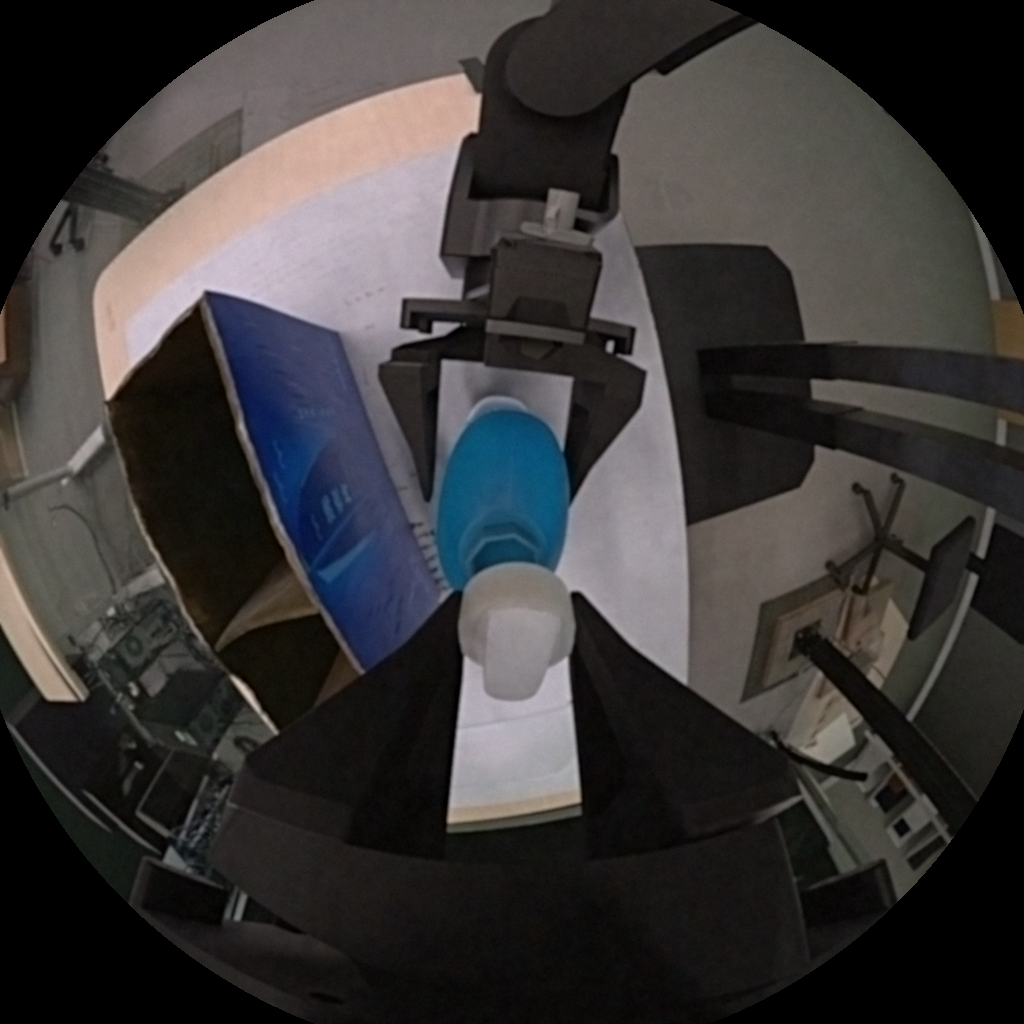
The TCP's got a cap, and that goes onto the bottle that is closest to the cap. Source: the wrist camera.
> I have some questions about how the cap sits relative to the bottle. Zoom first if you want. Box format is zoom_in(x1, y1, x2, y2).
zoom_in(410, 440, 640, 670)
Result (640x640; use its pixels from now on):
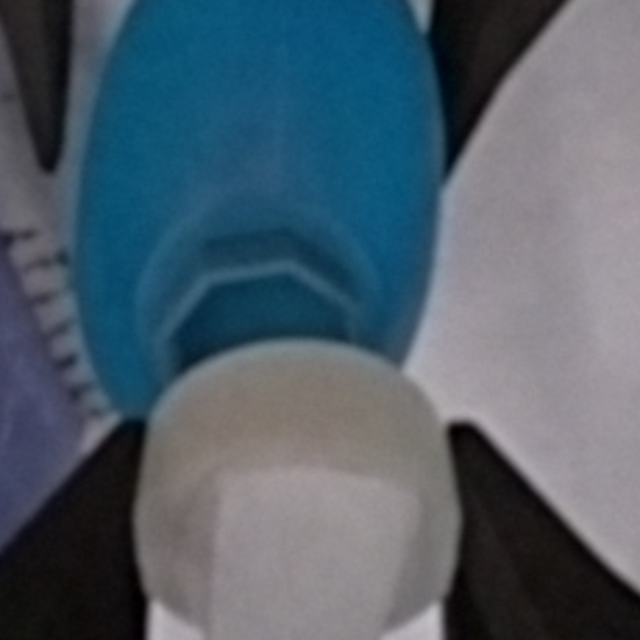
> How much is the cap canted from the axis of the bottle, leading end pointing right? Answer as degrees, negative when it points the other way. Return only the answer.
5
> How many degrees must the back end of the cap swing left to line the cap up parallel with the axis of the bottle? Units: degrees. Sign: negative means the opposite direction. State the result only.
-5
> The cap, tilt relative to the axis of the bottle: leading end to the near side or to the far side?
near side
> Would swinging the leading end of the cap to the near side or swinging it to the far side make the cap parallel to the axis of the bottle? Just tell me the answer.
far side
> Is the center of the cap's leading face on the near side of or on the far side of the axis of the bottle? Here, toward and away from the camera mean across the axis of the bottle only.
far side
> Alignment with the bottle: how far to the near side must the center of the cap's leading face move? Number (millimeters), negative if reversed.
3
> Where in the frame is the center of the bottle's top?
(264, 361)
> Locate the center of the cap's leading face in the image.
(296, 456)
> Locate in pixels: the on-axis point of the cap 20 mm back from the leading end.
(296, 607)
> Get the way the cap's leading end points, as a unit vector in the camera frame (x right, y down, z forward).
[0.01, -0.52, 0.86]
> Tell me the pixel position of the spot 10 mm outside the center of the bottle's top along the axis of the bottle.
(268, 404)
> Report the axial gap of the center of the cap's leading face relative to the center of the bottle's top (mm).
17 mm
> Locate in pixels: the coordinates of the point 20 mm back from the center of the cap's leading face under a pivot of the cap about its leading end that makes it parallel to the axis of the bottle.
(312, 576)
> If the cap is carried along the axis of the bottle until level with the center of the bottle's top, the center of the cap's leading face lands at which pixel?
(286, 380)
